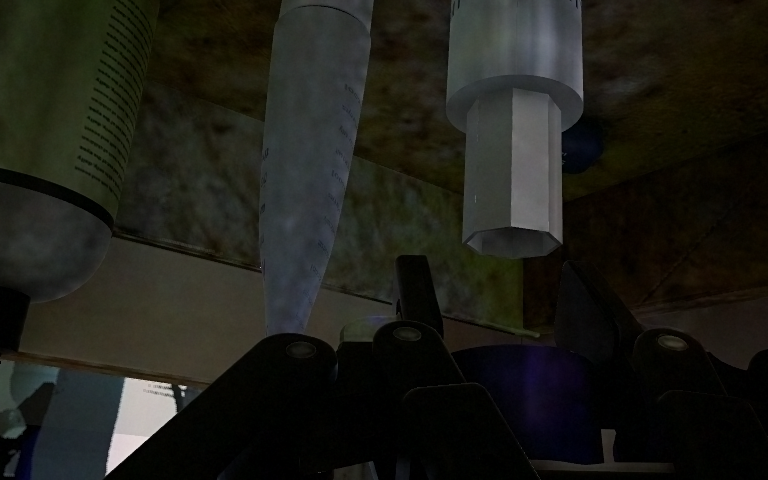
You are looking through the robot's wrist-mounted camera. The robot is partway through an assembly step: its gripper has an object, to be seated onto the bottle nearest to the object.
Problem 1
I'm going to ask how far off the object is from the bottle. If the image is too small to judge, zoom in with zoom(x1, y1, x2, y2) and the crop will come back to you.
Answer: zoom(300, 110, 670, 480)
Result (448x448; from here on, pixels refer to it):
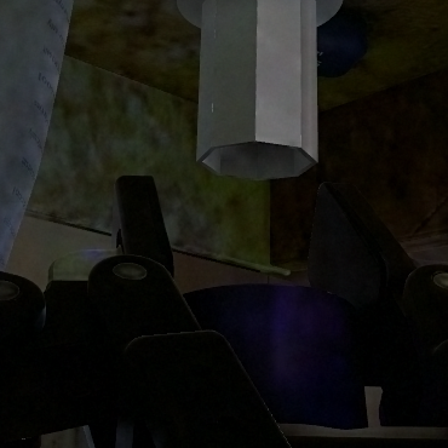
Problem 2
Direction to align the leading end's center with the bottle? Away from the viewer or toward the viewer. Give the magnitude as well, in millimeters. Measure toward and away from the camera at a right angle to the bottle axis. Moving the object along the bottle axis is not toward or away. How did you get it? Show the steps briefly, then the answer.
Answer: Leading end at [251, 317], bottle at [256, 162]
Gap along the axis ≈ 32.9 mm
Pushed straight on, it lands at [254, 140]
Its miss has a component of 21.8 px toward the viewer
Scale that way ≈ 1.78 px/mm
Offset = 21.8 / 1.78 = 12.2 mm
So: Away, 12.2 mm
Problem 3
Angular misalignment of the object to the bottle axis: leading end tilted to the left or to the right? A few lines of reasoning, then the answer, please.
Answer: Leading end at [251, 317]
10 mm back along its center line: [255, 374]
If it were straight, that would be at [250, 375]
The difference has a component of 4.5 px to the right
At about 6.0 px/mm, that's 4.5 / 6.0 = 0.8 mm
Its rear end leans asin(0.8 / 10) = 5° that way, so its leading end points to the left
So: Left
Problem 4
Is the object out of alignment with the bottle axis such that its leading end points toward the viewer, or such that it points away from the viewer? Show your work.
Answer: Leading end at [251, 317]
10 mm back along its center line: [255, 374]
If it were straight, that would be at [250, 375]
The difference has a component of 0.9 px toward the viewer
At about 0.62 px/mm, that's 0.9 / 0.62 = 1.5 mm
Its rear end leans asin(1.5 / 10) = 9° that way, so its leading end points away from the viewer
So: Away
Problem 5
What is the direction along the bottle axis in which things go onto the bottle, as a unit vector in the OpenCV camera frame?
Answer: [0.07, -0.94, 0.33]
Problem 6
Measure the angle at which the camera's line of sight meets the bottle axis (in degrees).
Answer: 71 deg
